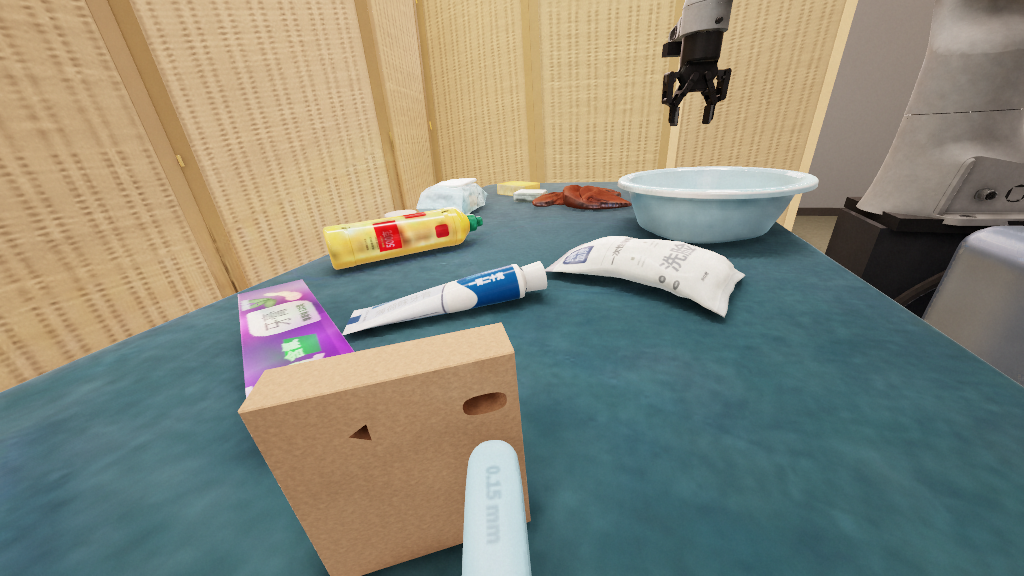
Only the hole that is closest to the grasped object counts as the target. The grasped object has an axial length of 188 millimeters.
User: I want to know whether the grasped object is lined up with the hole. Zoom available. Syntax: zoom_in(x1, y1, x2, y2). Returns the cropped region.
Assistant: zoom_in(350, 286, 640, 576)
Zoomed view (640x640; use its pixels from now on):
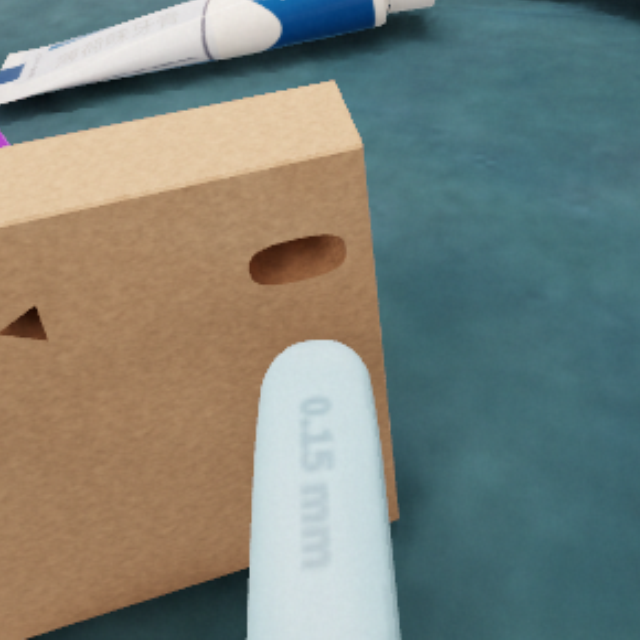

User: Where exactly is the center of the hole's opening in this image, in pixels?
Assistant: [298, 260]

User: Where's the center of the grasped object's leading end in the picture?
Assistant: [316, 343]

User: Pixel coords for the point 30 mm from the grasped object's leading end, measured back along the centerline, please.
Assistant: [316, 578]

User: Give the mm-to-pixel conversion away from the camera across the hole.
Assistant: 4.8

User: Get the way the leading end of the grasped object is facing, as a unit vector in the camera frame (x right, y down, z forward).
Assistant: [-0.05, -0.42, 0.91]

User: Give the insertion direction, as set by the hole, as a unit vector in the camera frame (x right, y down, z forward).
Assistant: [-0.24, -0.39, 0.89]

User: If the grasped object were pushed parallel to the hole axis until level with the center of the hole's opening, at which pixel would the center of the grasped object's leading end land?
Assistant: [296, 263]

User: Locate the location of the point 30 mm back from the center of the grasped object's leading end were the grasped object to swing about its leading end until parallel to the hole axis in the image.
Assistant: [371, 566]

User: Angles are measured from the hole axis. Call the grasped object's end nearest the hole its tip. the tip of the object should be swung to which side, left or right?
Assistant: left

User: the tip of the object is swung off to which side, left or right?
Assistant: right
